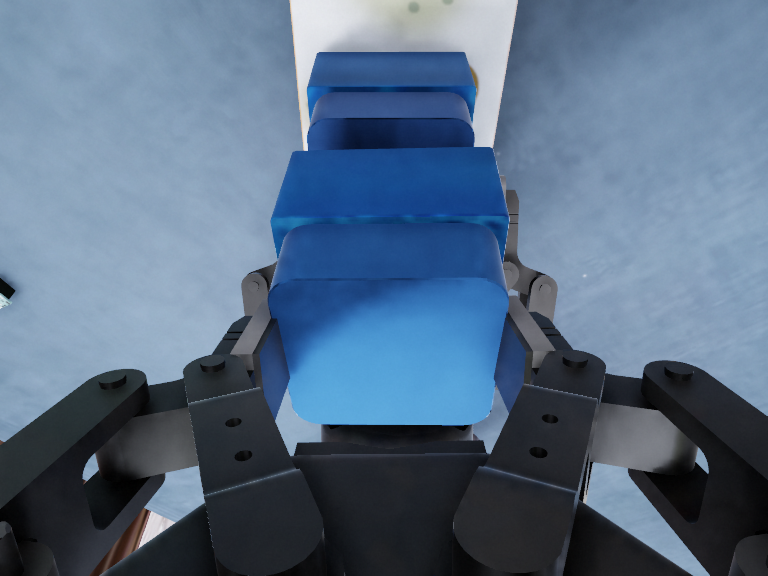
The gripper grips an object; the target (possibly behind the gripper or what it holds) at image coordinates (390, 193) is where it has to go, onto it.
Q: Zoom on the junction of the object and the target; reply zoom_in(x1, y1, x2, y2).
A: zoom_in(170, 20, 600, 450)
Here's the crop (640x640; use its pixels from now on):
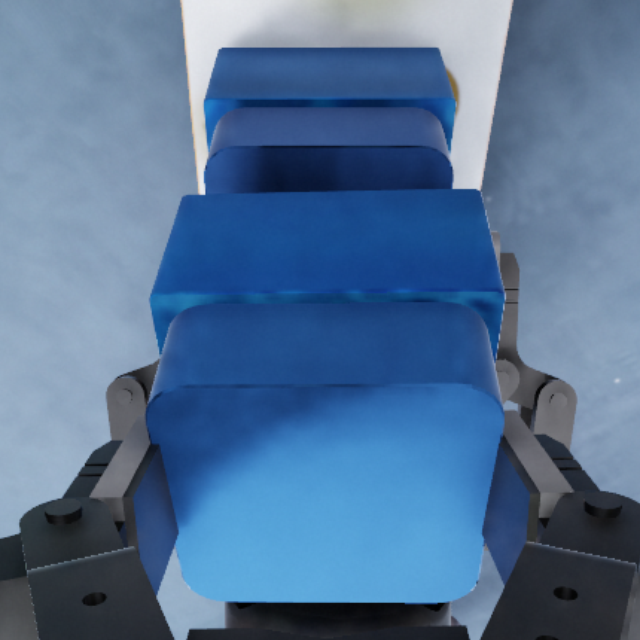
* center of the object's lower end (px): (333,315)
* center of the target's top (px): (328,257)
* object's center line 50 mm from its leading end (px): (328,470)
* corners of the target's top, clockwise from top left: (198,145), (458,145), (435,350), (220,350)
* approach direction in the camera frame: [0.01, -0.66, 0.75]
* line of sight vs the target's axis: 32°
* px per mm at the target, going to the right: 4.0
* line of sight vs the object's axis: 36°
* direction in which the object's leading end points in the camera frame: [0.03, -0.67, 0.74]
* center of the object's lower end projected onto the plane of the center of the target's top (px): (332,268)
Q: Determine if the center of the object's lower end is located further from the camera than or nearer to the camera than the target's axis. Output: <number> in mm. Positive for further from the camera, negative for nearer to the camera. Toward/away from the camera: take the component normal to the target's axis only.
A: 3
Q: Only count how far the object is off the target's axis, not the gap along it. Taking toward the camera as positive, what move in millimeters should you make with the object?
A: 3 mm
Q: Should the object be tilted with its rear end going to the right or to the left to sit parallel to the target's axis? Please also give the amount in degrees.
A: right, 1°
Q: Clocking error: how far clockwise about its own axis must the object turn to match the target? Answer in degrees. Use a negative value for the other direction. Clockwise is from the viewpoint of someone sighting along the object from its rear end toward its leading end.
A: 1
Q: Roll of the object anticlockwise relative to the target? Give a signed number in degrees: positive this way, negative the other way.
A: 1
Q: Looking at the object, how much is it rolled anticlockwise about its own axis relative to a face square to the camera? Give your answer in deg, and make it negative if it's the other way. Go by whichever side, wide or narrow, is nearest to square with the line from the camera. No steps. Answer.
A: 3
